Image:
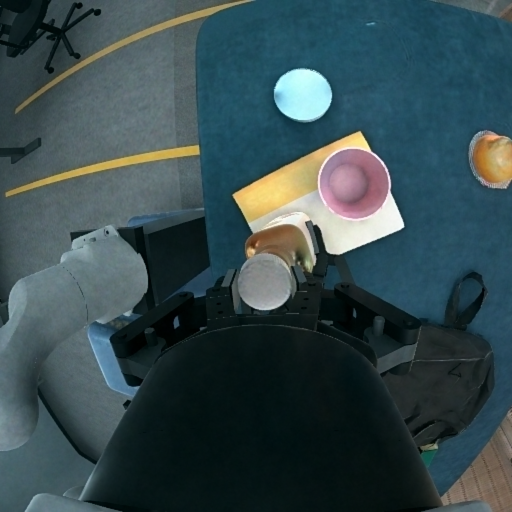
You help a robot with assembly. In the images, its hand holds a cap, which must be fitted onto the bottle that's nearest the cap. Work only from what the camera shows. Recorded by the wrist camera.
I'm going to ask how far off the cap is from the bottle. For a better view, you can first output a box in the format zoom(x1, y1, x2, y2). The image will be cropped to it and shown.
zoom(210, 220, 310, 320)
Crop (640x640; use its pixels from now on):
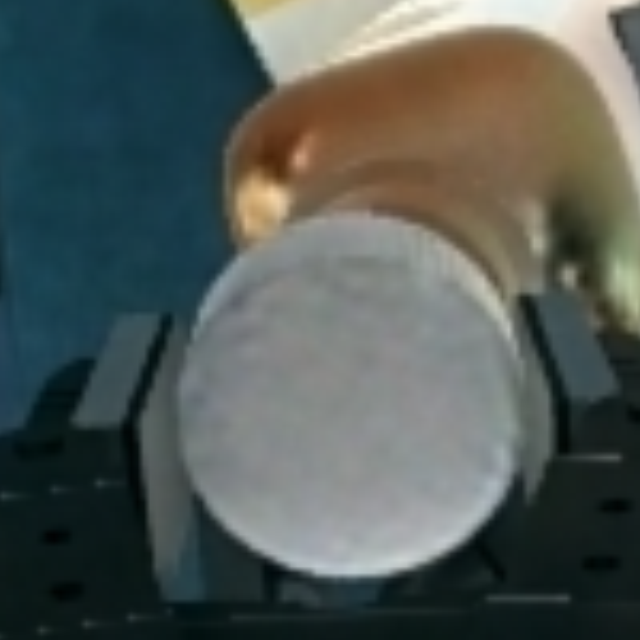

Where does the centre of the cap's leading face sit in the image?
(352, 370)

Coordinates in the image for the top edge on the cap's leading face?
(354, 211)

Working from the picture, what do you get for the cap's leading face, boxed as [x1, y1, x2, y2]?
[188, 211, 516, 518]

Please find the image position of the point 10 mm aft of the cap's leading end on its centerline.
(352, 401)

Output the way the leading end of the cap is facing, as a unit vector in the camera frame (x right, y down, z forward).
[0.03, -0.27, 0.96]

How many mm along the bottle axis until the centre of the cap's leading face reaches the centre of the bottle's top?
17.8 mm

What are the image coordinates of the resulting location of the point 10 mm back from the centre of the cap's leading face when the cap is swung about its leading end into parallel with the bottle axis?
(333, 400)

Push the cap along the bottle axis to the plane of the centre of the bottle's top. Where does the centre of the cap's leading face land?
(382, 322)
